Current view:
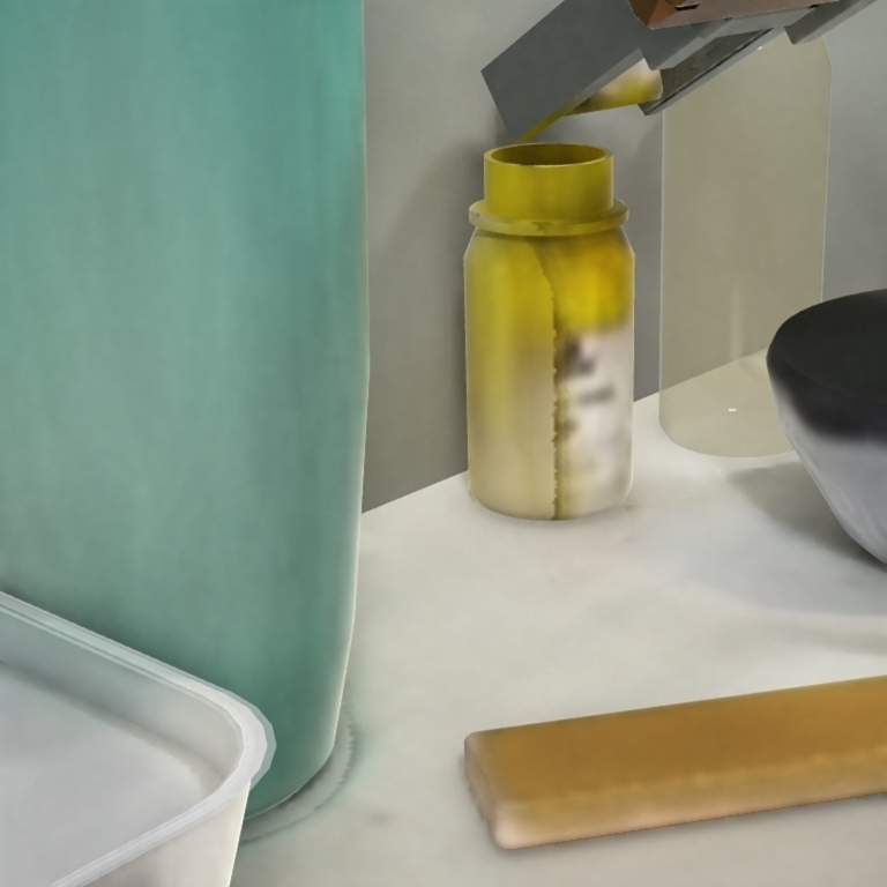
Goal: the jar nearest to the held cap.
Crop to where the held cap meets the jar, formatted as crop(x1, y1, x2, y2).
crop(390, 0, 720, 330)
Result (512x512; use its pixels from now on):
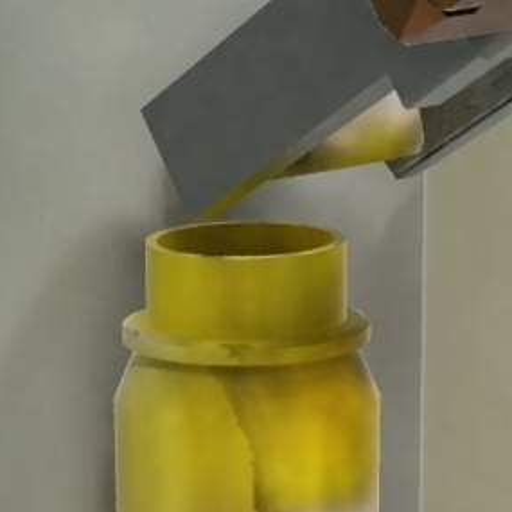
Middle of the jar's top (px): (245, 239)
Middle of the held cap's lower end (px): (305, 170)
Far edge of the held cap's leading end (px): (306, 166)
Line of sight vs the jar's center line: 79°
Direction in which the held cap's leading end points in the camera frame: [0.16, 0.97, 0.20]
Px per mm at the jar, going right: 7.8
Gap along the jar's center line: 7.3 mm
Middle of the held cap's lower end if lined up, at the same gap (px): (245, 183)
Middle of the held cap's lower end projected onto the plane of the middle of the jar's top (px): (305, 225)

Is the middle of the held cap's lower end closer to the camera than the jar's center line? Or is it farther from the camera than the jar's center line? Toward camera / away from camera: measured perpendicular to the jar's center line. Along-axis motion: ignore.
Farther

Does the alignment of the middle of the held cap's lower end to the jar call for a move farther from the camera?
No

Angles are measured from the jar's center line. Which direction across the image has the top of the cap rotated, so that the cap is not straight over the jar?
Left

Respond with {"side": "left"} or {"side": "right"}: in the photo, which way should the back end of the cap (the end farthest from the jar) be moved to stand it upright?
{"side": "right"}

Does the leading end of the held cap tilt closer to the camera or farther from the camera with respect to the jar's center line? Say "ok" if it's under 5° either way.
Closer

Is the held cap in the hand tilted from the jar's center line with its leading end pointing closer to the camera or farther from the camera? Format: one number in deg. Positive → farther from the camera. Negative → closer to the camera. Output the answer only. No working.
-8
